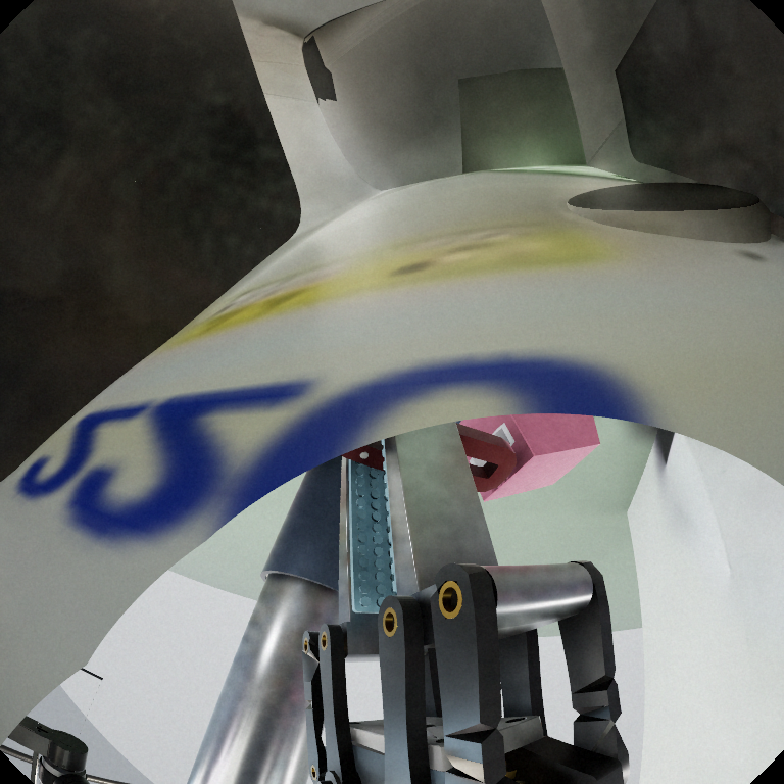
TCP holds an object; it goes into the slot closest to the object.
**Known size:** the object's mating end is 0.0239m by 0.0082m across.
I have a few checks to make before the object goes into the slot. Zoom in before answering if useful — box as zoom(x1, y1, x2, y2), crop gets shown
zoom(440, 420, 570, 550)
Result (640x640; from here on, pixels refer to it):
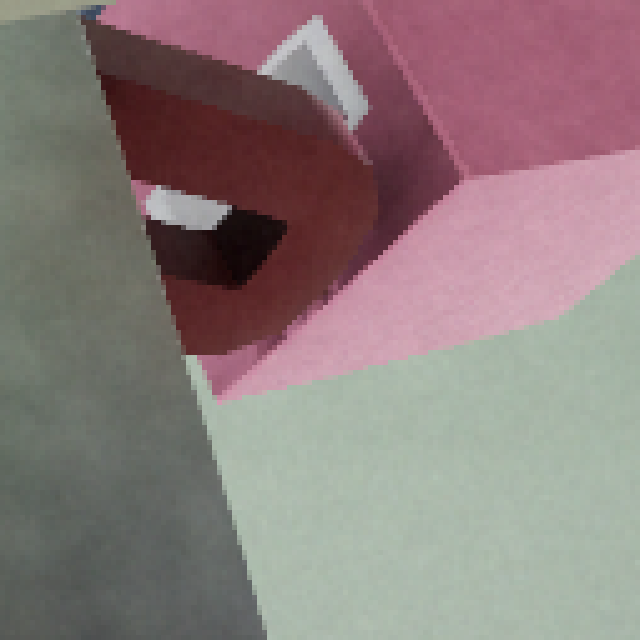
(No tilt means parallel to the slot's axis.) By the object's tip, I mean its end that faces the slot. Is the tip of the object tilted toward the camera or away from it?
toward
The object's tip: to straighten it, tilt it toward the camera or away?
Away, by 2°.
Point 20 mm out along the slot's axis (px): (76, 180)
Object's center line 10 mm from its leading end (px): (232, 223)
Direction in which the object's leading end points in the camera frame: [0.89, 0.30, 0.34]
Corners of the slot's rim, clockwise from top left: (302, 35), (351, 122), (199, 273), (159, 191)
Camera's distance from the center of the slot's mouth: 16.5 cm
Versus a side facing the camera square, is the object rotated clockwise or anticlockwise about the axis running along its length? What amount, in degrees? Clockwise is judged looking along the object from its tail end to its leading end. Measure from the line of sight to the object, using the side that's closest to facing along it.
34° clockwise
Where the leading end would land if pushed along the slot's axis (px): (355, 240)
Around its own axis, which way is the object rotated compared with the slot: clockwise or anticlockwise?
Anticlockwise
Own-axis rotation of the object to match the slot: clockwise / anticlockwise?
Clockwise
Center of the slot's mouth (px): (250, 159)
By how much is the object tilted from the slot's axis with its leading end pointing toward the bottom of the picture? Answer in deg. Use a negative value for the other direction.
+18
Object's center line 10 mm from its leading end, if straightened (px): (236, 262)
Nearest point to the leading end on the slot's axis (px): (217, 163)
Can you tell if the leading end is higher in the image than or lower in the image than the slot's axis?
Lower
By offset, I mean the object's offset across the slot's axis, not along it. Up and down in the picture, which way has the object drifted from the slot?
Down
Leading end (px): (323, 246)
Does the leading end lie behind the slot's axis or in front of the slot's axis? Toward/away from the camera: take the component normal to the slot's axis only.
In front
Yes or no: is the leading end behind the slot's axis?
No
